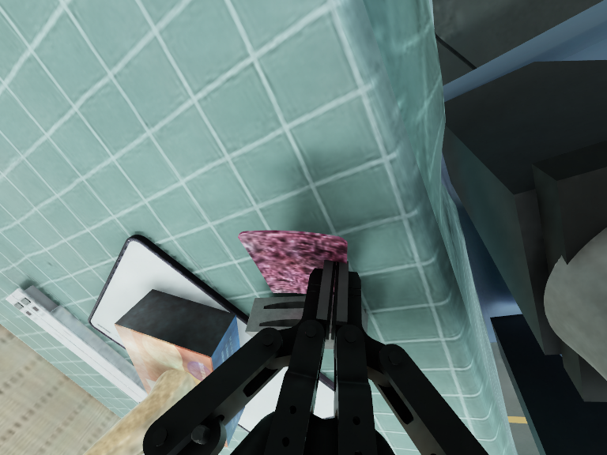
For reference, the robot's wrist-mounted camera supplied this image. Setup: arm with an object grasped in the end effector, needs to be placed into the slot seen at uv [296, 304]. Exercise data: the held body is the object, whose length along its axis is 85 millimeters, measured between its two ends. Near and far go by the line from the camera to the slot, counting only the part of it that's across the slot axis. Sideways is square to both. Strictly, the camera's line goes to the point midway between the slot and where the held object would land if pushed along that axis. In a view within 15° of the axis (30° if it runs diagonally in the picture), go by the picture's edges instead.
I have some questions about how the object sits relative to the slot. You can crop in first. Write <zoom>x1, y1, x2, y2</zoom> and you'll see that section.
<zoom>200, 150, 440, 390</zoom>
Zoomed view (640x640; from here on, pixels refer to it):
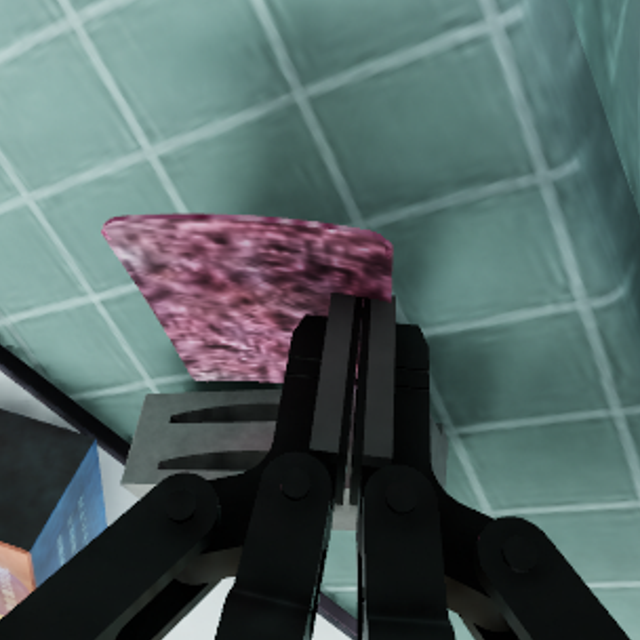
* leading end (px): [289, 385]
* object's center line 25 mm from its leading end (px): [279, 351]
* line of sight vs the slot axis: 35°
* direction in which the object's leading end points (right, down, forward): [0.12, 0.56, 0.82]
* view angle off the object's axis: 21°
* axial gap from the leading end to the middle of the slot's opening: 6.6 mm
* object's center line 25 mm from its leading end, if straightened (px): [256, 340]
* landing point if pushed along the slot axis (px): [297, 396]
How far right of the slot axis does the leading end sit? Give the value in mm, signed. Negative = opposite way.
12.2
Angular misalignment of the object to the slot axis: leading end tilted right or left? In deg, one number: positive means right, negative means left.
-6
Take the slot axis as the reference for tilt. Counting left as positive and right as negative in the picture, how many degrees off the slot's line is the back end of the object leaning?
-6°
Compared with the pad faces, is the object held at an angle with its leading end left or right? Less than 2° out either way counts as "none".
right
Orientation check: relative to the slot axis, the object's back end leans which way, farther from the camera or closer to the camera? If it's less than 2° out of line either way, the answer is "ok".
closer
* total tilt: 17°
